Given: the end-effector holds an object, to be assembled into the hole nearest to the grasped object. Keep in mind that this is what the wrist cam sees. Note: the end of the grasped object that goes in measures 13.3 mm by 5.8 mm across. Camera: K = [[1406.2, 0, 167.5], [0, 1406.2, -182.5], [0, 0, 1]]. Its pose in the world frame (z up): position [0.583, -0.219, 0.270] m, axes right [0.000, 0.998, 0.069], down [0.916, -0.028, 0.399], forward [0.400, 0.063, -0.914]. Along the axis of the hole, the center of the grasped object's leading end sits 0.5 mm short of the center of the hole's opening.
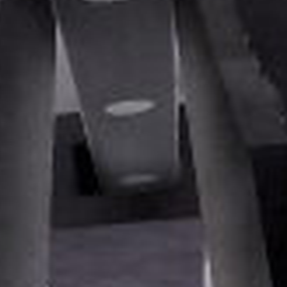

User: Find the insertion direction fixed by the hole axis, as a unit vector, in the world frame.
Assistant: [0.85, 0.05, -0.52]
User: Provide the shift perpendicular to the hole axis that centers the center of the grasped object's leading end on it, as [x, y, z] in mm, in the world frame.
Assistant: [-1.1, -3.1, -2.1]
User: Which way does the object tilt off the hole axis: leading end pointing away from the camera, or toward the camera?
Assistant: away
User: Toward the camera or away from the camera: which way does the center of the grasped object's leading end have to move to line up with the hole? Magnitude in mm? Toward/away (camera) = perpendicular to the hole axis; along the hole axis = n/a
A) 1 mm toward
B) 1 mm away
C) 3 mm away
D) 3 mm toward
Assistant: C
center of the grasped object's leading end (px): [139, 177]
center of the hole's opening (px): [120, 165]
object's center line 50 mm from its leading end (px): [129, 102]
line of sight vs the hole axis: 21.1°
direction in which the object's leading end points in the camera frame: [0.01, 0.43, 0.90]
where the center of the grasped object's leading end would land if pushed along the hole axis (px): [139, 178]
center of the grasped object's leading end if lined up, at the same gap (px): [120, 164]
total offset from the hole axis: 4 mm
